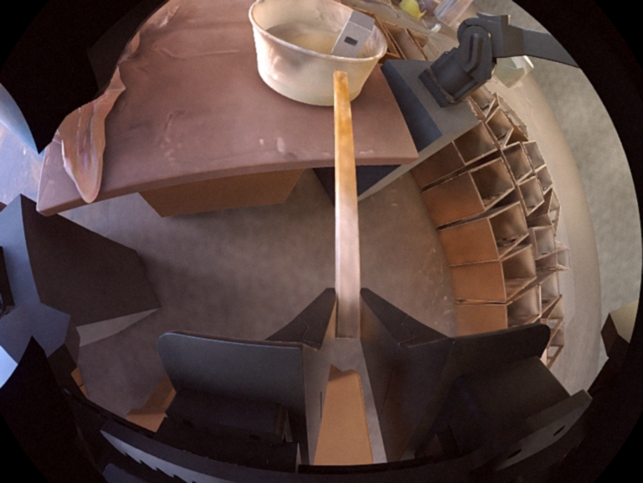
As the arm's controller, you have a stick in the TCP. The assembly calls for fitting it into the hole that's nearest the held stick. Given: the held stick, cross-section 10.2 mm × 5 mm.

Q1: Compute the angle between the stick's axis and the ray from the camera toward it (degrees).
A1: 30
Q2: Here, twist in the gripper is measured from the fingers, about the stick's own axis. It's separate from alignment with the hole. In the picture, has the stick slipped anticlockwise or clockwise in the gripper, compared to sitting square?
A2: clockwise
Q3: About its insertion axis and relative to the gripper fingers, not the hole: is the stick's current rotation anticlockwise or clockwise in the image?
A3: clockwise
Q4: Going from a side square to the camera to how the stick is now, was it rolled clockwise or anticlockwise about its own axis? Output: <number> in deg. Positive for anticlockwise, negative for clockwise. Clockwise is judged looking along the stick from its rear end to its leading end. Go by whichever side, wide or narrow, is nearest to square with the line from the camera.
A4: -23
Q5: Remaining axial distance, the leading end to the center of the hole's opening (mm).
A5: 57.7 mm
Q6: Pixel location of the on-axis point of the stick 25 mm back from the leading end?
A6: (341, 89)
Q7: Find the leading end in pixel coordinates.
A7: (340, 73)
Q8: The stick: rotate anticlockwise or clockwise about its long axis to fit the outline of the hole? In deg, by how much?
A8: 4° clockwise
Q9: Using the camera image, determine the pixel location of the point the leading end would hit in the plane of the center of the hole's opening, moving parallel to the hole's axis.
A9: (351, 41)
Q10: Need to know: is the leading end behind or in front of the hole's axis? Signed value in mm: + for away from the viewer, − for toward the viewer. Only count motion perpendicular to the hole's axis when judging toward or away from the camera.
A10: 0.0
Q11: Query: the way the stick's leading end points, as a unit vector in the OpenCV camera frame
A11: [0.02, -0.93, 0.37]
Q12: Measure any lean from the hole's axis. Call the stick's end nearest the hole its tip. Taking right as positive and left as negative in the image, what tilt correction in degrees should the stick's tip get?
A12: 10°
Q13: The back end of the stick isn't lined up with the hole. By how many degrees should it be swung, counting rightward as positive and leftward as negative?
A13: -10°
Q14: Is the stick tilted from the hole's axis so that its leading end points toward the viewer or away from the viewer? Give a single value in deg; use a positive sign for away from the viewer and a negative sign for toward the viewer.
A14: 8
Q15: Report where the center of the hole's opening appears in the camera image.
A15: (351, 41)
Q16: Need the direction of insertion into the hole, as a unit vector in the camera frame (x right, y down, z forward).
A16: [0.22, -0.94, 0.26]
